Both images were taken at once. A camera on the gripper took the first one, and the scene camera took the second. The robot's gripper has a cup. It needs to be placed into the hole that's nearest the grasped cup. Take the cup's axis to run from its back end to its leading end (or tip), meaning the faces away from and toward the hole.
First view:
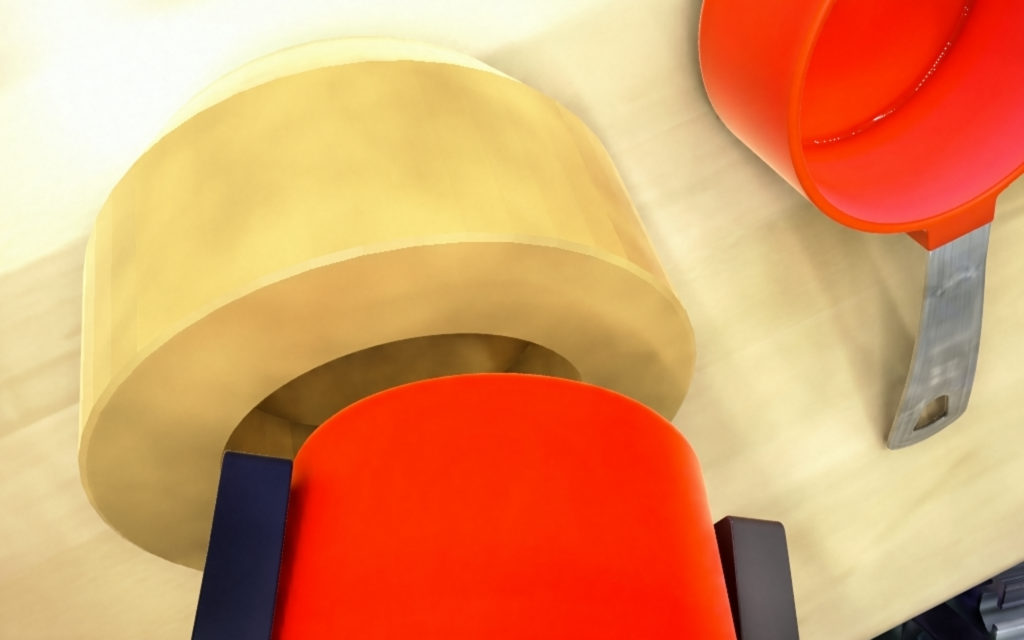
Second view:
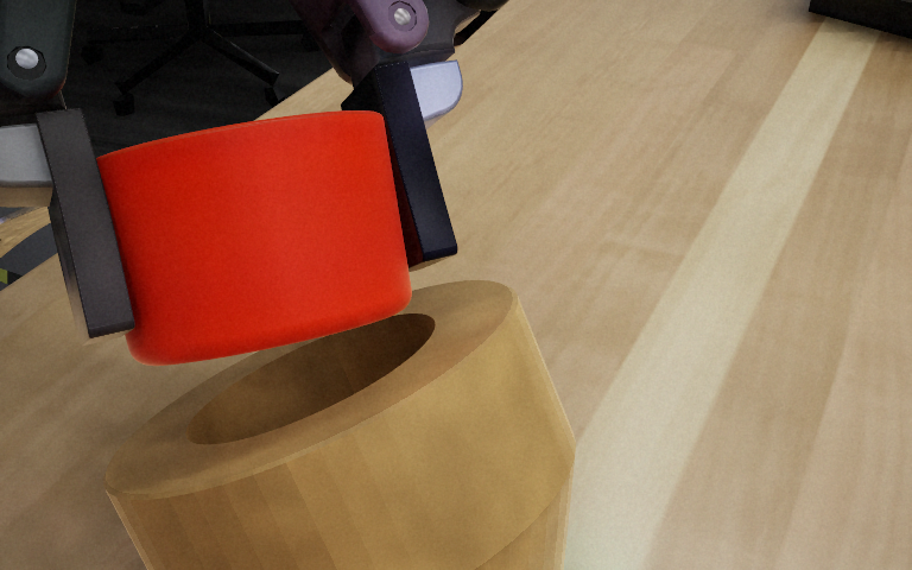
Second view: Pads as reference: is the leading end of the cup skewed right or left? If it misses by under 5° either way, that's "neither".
neither
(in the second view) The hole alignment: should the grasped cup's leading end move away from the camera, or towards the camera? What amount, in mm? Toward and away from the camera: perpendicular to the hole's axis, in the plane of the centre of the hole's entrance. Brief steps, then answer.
The second view: leading end at [277, 335], hole at [311, 374]
The first view: leading end at [496, 475], hole at [412, 448]
Let g be the gap along the axis, d the offset away from the second view's camera, and s the offset to the right in the second view
s ≈ -2.7 mm
In the second view it looks 8.8 mm out along the axis: 0.97 g + 0.24 d = 8.8
In the first view it looks 9.6 mm across the axis (right is positive): -0.52 d - 0.85 s = 9.6
Solving: g = 12.5 mm, d = -14.0 mm
Answer: Away, 14.0 mm
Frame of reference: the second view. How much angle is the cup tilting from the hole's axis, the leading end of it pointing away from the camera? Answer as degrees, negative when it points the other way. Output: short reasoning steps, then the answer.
If it were straight, the cup would be seen about 79° from end-on
It's seen about 85° from end-on
Its back end leans 85 - 79 = 6° away from the camera, so its leading end points towards the camera
Answer: -6
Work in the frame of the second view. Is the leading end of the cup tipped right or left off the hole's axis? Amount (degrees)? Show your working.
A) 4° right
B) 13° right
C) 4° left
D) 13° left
Leading end at [277, 335]
30 mm back along its center line: [242, 171]
If it were straight, that would be at [205, 182]
The difference has a component of 38.4 px right
At about 5.76 px/mm, that's 38.4 / 5.76 = 6.7 mm
Its back end leans asin(6.7 / 30) = 13° that way, so its leading end points left
Answer: D
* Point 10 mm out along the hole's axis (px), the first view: [426, 511]
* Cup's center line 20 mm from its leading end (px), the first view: [496, 632]
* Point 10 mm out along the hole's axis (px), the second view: [290, 328]
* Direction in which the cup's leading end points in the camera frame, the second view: [0.19, 0.98, 0.07]
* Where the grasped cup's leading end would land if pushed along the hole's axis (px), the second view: [306, 396]
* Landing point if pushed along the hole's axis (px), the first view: [473, 394]
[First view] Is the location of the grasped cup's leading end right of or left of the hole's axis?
Right
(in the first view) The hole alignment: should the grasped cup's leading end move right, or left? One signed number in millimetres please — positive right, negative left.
-10.0
